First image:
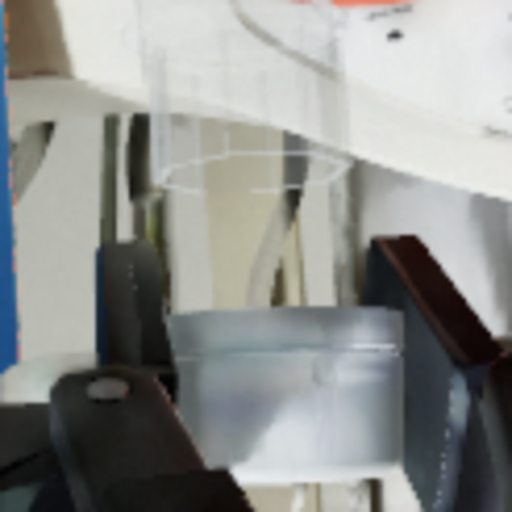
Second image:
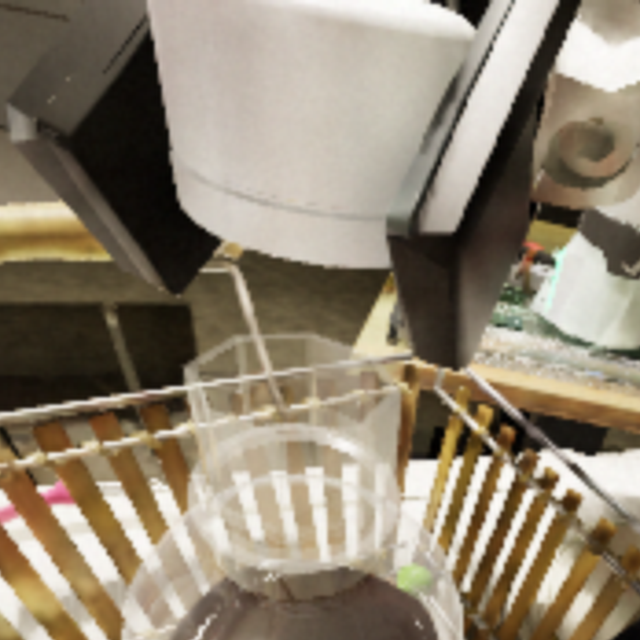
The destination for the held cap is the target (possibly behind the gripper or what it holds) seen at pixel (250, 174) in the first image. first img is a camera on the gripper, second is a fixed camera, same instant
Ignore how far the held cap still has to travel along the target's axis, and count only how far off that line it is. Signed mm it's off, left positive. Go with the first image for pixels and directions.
-2 mm
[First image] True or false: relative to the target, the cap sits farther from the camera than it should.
False
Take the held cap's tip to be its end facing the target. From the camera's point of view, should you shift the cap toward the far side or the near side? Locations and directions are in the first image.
The far side
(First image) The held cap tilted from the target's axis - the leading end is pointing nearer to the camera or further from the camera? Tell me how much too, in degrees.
1° nearer
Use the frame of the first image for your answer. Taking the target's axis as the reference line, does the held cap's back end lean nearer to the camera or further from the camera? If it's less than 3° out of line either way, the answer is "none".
none
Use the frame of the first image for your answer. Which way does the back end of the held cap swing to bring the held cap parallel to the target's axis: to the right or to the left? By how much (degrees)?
2° right
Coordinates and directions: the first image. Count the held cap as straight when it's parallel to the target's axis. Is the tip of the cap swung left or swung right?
It's swung right.
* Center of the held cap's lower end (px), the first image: (276, 317)
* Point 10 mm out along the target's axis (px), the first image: (255, 251)
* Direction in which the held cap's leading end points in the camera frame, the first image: [-0.01, -0.99, 0.17]
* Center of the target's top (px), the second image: (296, 380)
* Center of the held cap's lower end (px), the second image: (327, 211)
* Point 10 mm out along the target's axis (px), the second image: (292, 305)
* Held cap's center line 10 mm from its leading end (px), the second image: (323, 107)
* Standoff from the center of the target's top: 19 mm
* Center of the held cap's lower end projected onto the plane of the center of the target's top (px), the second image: (328, 360)
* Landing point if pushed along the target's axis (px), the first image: (267, 162)
